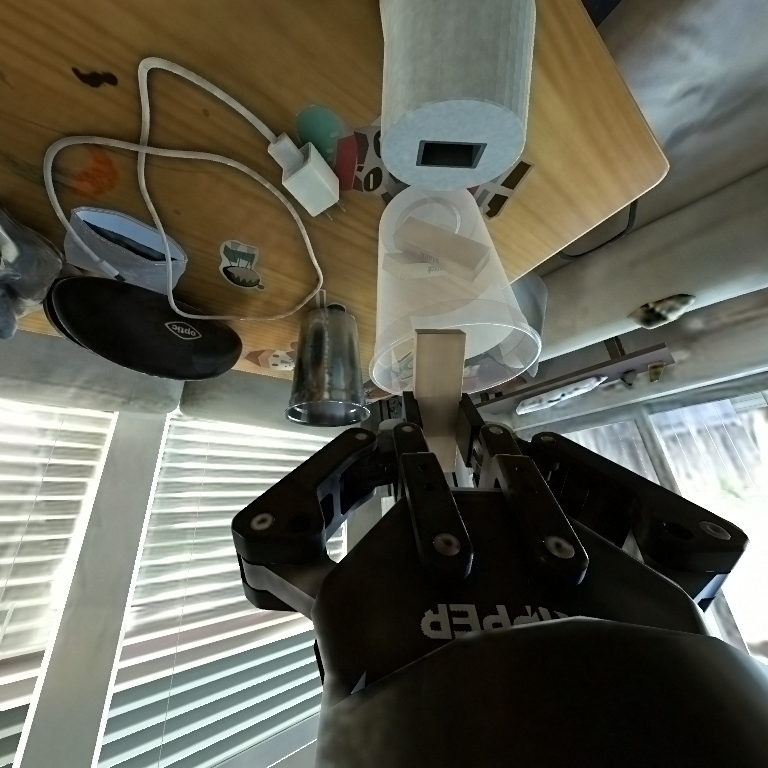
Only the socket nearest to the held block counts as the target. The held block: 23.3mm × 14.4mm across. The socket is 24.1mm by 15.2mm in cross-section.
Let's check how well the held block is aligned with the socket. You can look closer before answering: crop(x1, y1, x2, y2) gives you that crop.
crop(280, 70, 740, 530)
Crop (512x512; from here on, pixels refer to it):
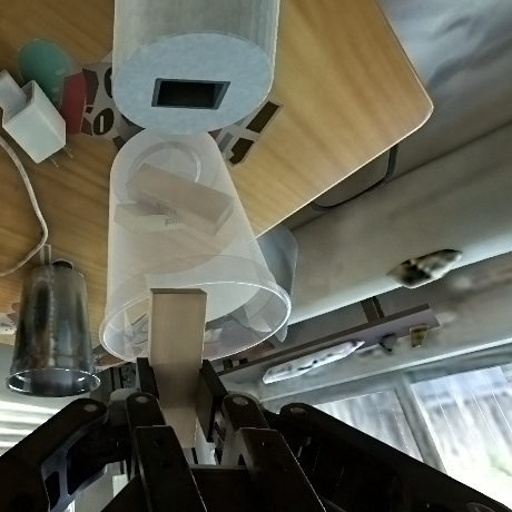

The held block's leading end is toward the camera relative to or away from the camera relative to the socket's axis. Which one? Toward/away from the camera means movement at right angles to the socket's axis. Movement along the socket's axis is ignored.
Away

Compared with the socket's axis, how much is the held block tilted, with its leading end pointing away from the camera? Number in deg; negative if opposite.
-13

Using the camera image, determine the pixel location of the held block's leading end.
(177, 290)

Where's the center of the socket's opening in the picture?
(188, 95)

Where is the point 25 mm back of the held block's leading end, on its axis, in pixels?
(174, 345)

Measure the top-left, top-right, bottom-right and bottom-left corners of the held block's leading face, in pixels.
(149, 288), (200, 288), (208, 293), (152, 293)

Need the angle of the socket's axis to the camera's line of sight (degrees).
59°

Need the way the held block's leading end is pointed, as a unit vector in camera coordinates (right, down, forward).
[0.00, -0.95, -0.31]

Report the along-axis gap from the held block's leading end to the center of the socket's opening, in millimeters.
78 mm

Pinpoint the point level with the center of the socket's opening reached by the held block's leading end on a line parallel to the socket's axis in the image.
(189, 101)
